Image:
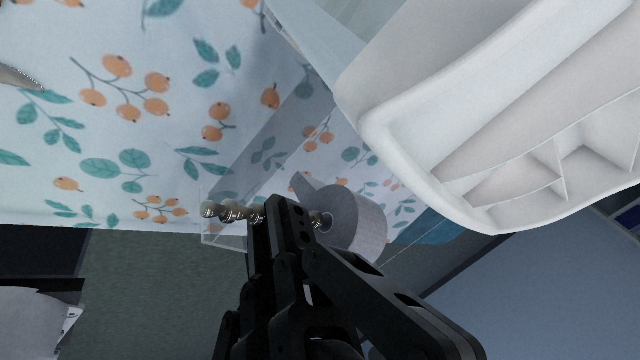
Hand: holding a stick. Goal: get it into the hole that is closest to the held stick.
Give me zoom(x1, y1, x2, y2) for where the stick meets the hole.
zoom(270, 180, 370, 280)
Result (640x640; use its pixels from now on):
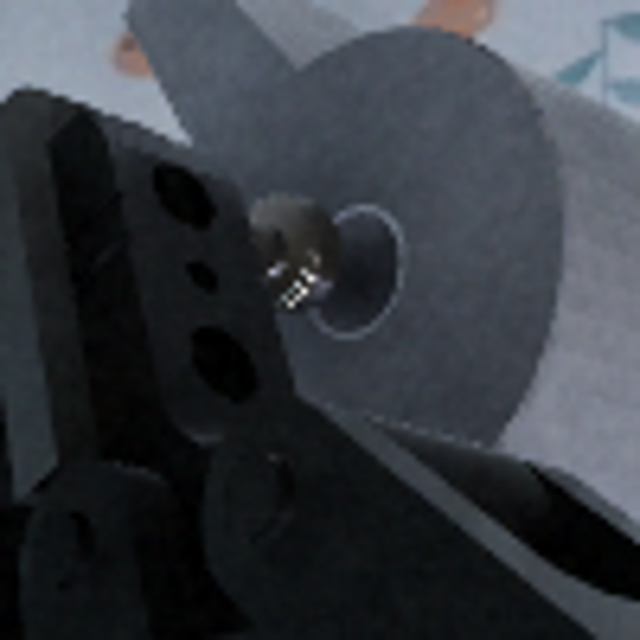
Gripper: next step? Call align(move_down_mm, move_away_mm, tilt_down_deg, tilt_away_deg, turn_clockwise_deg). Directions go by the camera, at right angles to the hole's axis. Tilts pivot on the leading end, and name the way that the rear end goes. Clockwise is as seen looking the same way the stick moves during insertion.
align(0.0, -4.2, -8, 5, 0)
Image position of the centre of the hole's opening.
(353, 271)
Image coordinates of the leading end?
(305, 256)
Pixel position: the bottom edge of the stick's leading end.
(293, 312)
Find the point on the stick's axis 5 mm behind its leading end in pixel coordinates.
(273, 253)
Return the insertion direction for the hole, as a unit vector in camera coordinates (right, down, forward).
[0.68, 0.32, 0.65]
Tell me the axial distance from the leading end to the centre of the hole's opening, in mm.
3.2 mm
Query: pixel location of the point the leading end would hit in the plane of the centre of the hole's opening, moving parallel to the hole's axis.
(326, 263)
